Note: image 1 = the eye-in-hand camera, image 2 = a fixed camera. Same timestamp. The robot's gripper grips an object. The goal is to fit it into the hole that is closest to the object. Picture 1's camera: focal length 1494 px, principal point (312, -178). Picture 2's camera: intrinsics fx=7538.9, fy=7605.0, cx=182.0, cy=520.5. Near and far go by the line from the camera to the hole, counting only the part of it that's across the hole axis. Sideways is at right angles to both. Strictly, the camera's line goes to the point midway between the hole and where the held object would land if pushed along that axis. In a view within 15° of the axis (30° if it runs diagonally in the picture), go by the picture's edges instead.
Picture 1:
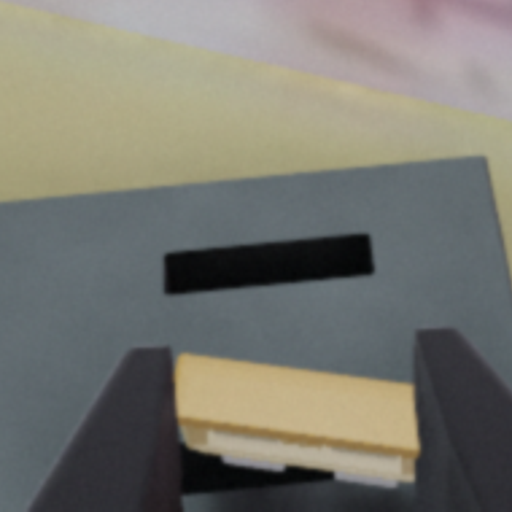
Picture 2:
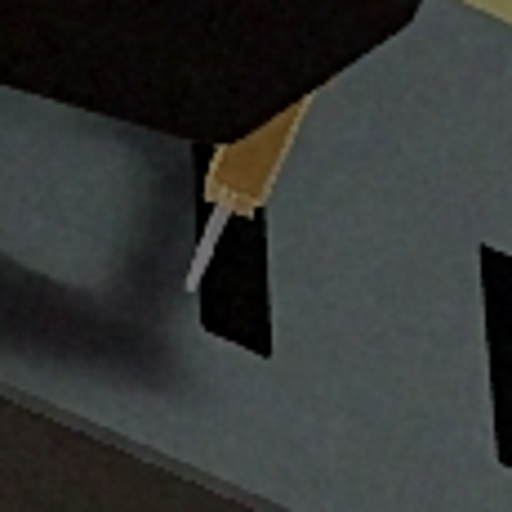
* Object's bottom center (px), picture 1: (309, 471)
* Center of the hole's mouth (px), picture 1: (281, 458)
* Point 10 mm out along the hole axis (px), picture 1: (273, 397)
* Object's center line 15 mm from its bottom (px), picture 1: (301, 414)
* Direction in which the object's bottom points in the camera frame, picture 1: [0.04, 0.62, 0.79]
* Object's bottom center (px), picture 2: (214, 220)
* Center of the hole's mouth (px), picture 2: (231, 232)
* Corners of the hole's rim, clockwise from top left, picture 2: (191, 108), (261, 140), (272, 360), (200, 328)
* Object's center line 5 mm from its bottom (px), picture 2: (246, 147)
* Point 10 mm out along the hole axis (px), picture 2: (329, 98)
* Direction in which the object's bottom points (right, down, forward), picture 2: [-0.34, 0.73, 0.59]
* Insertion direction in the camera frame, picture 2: [-0.51, 0.67, 0.54]
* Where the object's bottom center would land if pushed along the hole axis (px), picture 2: (197, 242)
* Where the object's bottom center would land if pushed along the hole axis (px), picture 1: (310, 481)
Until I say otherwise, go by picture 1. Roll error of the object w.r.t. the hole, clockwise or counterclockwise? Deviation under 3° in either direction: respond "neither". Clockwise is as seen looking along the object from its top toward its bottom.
Clockwise
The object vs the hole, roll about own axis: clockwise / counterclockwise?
Clockwise
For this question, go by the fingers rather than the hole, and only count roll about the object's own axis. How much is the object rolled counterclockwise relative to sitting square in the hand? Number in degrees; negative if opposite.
-12
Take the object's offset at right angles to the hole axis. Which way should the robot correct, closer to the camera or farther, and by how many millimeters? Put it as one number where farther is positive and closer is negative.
+2.2 mm
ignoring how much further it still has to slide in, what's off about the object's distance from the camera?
it's too close
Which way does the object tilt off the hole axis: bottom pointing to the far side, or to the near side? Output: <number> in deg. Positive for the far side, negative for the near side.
+11
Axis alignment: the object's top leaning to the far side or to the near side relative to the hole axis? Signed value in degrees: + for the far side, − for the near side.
-11
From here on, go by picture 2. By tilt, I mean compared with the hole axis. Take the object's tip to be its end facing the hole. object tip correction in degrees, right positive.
-10
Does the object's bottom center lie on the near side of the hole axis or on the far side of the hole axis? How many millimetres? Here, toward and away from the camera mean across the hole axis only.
Near side, 2.9 mm
